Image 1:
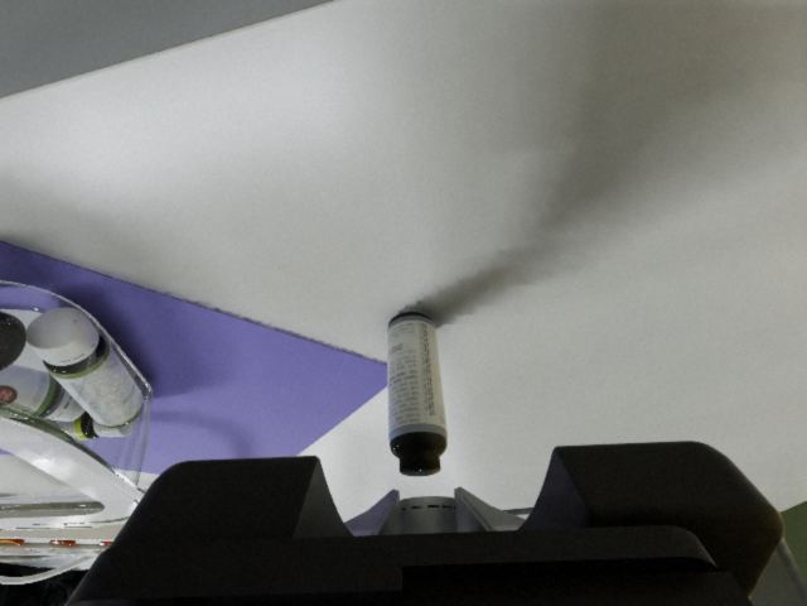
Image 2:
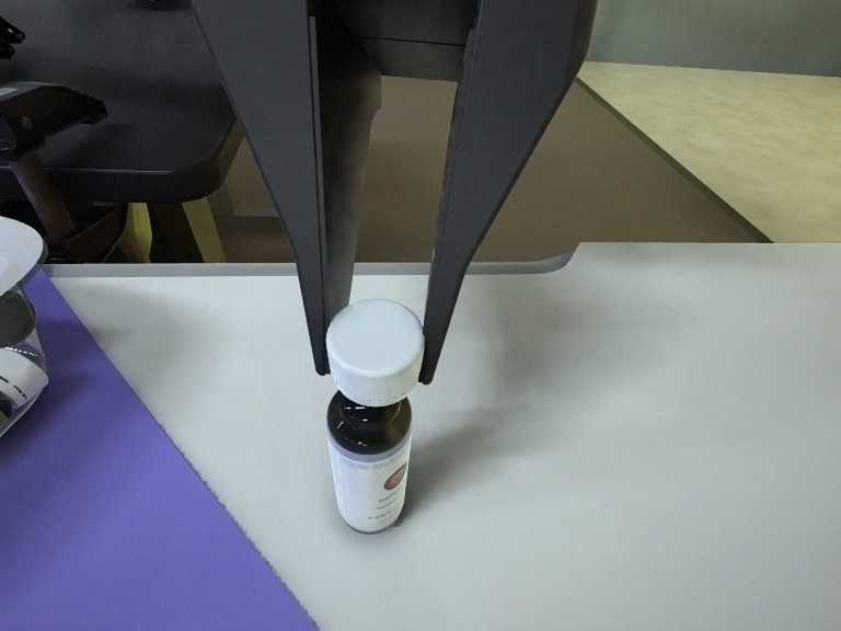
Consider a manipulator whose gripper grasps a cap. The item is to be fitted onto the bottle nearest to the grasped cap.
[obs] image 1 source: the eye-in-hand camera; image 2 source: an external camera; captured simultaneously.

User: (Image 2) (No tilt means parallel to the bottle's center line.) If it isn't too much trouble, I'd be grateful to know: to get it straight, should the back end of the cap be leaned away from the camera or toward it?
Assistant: Away
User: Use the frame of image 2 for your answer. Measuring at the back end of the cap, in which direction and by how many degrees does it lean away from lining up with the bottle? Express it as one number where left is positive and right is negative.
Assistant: +2°
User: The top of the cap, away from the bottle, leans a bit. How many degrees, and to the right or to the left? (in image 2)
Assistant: 2° to the left
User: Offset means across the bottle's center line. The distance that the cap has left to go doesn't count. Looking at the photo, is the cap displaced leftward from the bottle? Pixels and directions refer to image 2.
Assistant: No
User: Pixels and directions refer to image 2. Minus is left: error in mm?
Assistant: 2.0 mm
